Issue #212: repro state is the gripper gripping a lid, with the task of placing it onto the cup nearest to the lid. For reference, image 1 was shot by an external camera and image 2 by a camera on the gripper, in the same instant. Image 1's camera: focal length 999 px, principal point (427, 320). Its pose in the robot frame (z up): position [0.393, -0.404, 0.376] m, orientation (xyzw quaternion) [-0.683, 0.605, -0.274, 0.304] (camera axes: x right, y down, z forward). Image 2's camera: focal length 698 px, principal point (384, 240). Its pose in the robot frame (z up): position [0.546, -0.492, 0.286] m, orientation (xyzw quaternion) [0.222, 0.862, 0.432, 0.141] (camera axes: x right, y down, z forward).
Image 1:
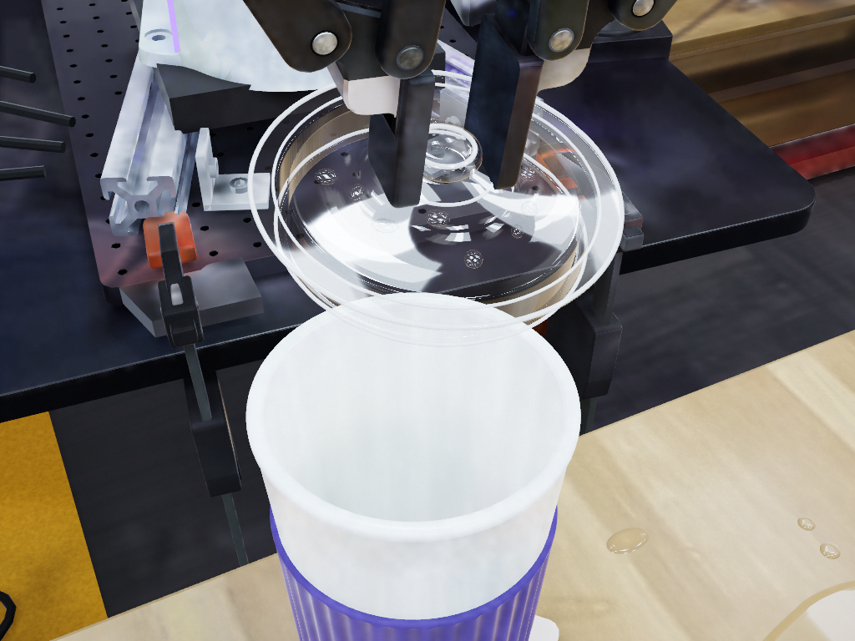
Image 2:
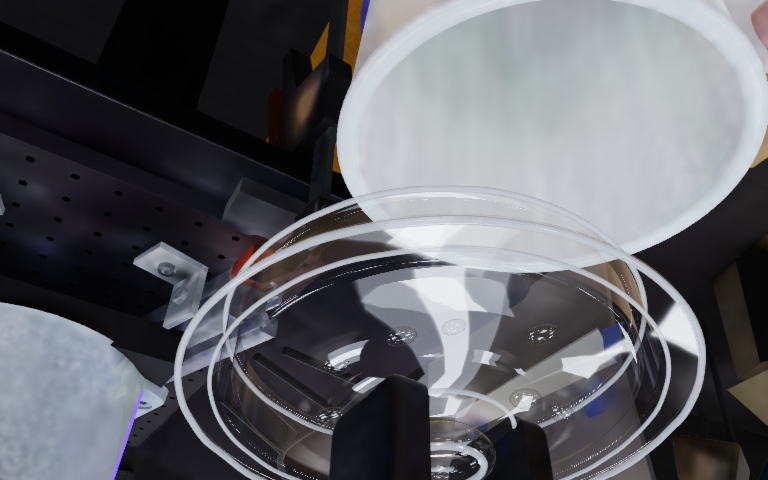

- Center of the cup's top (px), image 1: (413, 397)
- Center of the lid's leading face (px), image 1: (432, 226)
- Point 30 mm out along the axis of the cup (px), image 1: (413, 313)
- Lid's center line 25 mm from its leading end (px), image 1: (443, 152)
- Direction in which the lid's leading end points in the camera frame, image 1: [-0.10, 0.65, 0.76]
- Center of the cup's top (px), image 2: (542, 161)
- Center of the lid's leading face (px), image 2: (432, 340)
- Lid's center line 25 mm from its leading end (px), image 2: (439, 457)
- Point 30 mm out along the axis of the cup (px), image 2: (554, 277)
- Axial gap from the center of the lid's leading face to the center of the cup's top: 38.8 mm
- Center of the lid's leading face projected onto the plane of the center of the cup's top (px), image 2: (434, 190)
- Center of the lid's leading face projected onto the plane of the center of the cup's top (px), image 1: (430, 335)
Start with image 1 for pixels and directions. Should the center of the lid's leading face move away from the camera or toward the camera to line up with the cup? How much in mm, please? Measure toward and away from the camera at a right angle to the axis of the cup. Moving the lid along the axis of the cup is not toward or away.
Toward, 24.9 mm
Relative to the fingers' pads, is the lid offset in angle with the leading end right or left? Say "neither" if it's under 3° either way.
neither
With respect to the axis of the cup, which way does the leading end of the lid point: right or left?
Left
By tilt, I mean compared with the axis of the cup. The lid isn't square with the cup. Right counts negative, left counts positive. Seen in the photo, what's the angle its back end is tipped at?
-5.5°
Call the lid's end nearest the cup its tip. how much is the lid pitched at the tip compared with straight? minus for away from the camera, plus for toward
-7.8°
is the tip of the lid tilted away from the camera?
yes
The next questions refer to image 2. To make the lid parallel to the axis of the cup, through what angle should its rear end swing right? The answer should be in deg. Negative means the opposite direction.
-4.2
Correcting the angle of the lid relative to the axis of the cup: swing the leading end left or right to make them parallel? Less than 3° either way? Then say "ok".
Right
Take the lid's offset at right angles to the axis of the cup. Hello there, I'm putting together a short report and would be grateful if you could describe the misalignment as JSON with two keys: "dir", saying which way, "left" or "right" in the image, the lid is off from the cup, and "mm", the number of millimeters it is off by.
{"dir": "left", "mm": 24.1}
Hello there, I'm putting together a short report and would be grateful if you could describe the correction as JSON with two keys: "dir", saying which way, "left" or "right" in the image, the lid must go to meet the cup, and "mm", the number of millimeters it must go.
{"dir": "right", "mm": 24.1}
